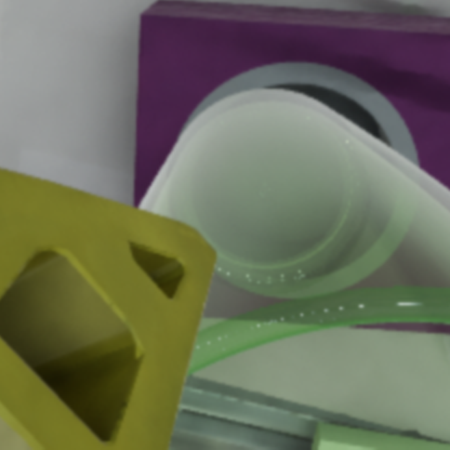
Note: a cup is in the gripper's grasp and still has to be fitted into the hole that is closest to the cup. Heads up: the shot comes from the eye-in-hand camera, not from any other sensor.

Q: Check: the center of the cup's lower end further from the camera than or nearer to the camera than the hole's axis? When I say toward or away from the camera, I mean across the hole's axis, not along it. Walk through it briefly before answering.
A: Leading end at (266, 185), hole at (294, 184)
Gap along the axis ≈ 14.8 mm
Pushed straight in, it lands at (265, 168)
Its miss has a component of 19.2 px nearer to the camera
Scale that way ≈ 2.95 px/mm
Offset = 19.2 / 2.95 = 6.5 mm
Final answer: Nearer
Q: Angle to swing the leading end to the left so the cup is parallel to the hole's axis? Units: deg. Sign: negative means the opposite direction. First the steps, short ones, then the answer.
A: Leading end at (266, 185)
50 mm back along its center line: (284, 263)
If it were straight, that would be at (272, 268)
The difference has a component of 12.4 px to the right
At about 4.41 px/mm, that's 12.4 / 4.41 = 2.8 mm
Its back end leans asin(2.8 / 50) = 3° that way, so its leading end points to the left
Final answer: -3
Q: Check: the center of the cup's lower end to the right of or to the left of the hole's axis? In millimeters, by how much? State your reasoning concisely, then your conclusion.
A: Leading end at (266, 185), hole at (294, 184)
Gap along the axis ≈ 14.8 mm
Pushed straight in, it lands at (265, 168)
Its miss has a component of 26.2 px to the left
Scale that way ≈ 3.11 px/mm
Offset = 26.2 / 3.11 = 8.4 mm
Final answer: 8.4 mm left
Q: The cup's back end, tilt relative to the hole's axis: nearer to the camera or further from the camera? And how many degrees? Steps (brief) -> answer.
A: If it were straight, the cup would be seen about 22° from end-on
It's seen about 21° from end-on
Its back end leans 22 - 21 = 1° nearer to the camera, so its leading end points further from the camera
Final answer: 1° nearer
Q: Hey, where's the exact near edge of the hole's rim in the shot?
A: (282, 84)
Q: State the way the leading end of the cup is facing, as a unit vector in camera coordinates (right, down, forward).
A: [-0.03, -0.17, 0.98]
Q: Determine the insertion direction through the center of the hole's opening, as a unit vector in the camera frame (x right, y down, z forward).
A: [0.02, -0.19, 0.98]
